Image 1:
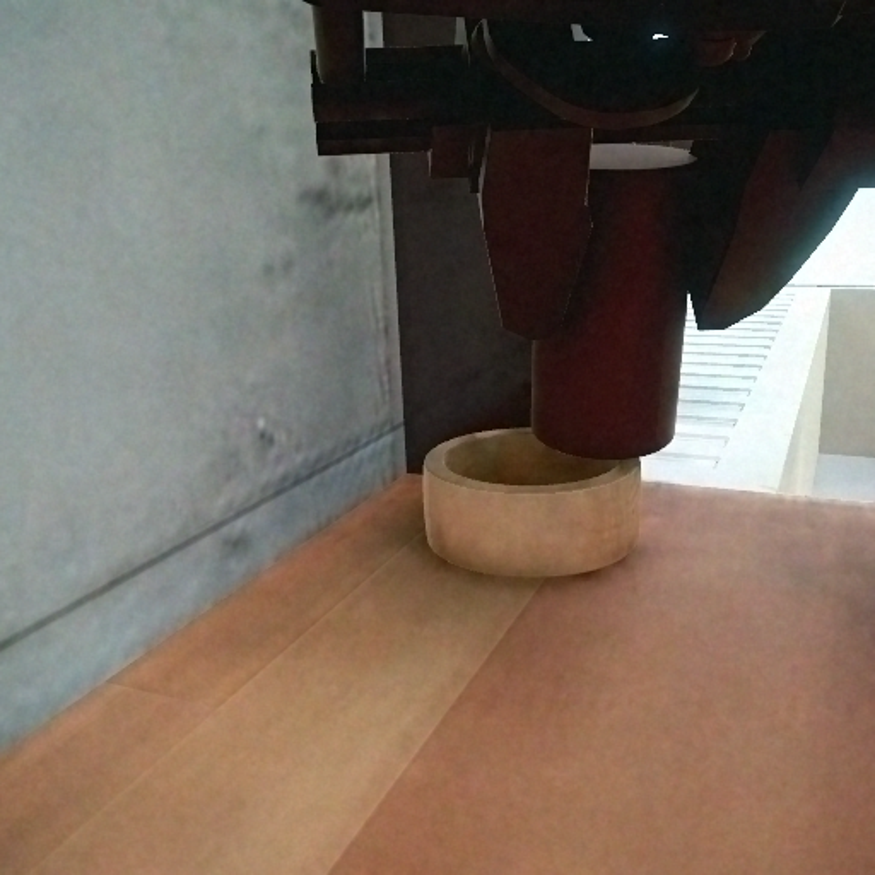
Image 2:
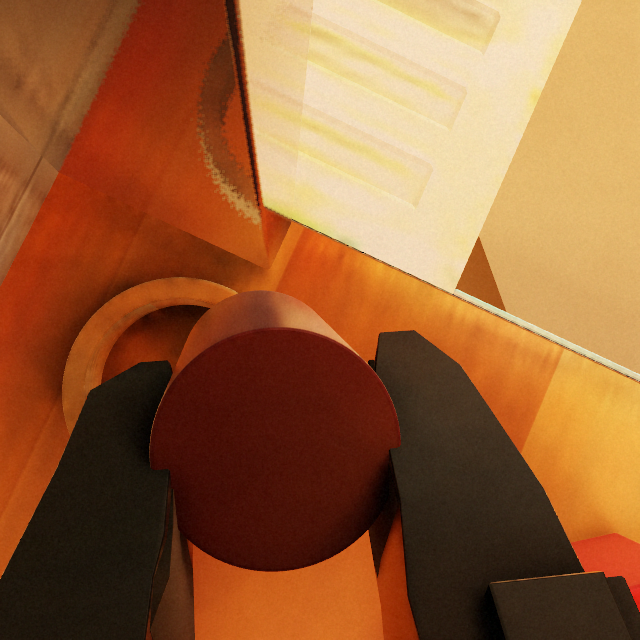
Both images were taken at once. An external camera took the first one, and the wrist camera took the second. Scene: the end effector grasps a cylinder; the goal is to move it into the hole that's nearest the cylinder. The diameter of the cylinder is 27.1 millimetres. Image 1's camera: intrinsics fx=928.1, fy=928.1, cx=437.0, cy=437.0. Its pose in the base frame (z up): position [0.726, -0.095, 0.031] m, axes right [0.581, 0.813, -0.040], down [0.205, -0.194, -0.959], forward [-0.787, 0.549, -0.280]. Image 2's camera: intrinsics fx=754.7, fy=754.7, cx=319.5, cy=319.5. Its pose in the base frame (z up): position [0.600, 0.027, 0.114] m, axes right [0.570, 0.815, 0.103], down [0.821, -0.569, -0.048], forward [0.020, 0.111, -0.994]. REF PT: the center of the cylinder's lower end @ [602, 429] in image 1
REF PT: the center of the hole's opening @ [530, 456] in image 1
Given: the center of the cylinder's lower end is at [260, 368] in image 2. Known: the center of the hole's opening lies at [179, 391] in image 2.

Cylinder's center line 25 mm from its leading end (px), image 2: [267, 399]
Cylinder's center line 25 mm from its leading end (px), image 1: [609, 303]
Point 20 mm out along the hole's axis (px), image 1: [529, 351]
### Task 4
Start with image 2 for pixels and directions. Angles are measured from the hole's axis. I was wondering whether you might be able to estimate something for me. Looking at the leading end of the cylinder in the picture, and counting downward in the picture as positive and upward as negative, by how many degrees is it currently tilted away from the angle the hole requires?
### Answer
-9°
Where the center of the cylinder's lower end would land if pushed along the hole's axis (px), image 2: [260, 367]
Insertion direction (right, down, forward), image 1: [0.04, 0.96, 0.28]
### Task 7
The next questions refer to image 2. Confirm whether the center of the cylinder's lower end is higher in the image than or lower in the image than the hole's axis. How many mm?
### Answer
4 mm higher
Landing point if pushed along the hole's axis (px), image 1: [601, 446]
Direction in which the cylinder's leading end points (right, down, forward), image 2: [-0.11, -0.12, 0.99]
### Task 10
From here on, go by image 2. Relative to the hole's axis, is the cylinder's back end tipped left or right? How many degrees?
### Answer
1° right
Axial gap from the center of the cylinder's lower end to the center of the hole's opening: 4 mm
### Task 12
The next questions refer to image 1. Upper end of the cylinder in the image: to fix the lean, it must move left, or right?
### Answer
left
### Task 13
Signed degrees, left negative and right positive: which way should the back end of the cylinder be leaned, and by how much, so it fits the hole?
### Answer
-2°
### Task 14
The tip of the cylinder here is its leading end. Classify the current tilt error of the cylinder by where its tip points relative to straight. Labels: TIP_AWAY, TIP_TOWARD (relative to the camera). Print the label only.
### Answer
TIP_AWAY
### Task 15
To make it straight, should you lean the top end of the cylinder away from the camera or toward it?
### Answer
away
